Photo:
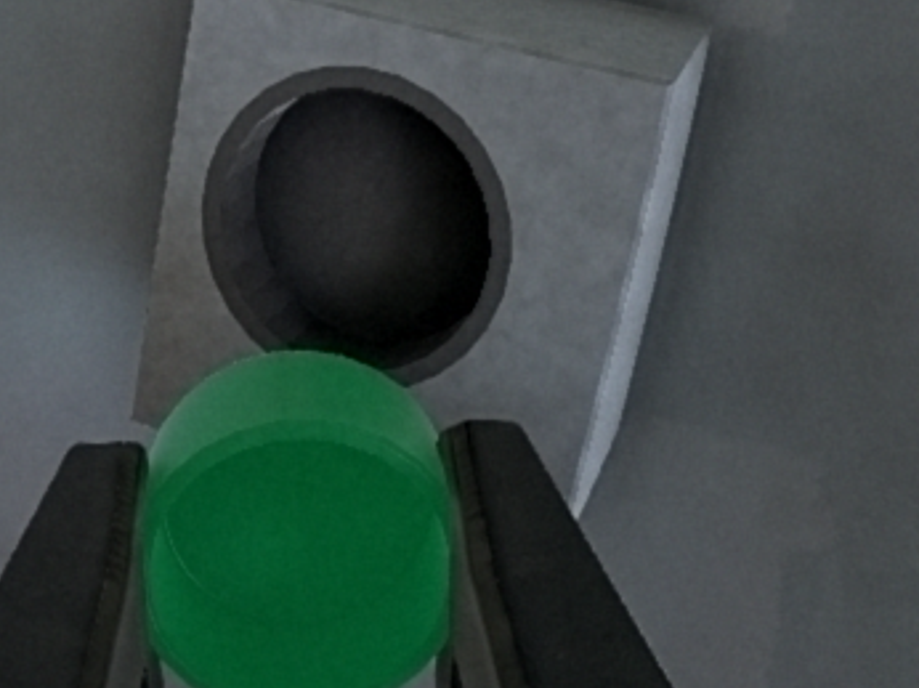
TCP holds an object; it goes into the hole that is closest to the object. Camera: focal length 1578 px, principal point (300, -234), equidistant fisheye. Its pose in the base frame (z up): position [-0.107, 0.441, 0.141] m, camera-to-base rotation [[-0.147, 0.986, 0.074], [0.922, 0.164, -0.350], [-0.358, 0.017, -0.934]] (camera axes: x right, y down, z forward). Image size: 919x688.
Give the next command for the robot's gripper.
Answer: Swing the object's rear end 22° to the left, pivoting on its leading end. Shift the object 4.2 mm to the left and 11.5 mm toward the top of the picture. Then guide it straight in.
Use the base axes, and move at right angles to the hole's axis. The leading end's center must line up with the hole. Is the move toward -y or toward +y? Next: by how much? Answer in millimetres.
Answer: -y, 6.0 mm
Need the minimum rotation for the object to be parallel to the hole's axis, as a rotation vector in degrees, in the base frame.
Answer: [22, 4, 0]
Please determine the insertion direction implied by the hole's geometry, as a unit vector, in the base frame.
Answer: [0.00, 0.00, -1.00]
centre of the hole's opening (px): (351, 233)
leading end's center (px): (296, 494)
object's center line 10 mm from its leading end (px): (298, 564)
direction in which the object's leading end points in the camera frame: [-0.02, 0.00, 1.00]
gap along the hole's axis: 23.2 mm
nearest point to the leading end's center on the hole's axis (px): (236, 332)
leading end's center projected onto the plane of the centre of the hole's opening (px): (400, 372)
